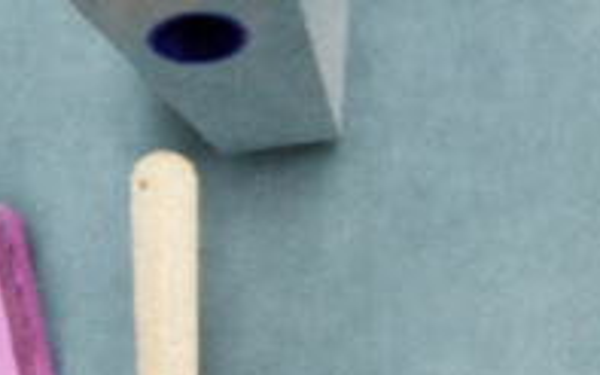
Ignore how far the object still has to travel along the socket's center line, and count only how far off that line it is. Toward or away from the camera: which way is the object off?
Away from the camera
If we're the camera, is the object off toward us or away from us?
away from us
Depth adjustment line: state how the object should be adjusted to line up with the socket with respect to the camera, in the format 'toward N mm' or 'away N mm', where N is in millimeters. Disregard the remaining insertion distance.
toward 2.1 mm
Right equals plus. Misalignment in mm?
-7.8 mm
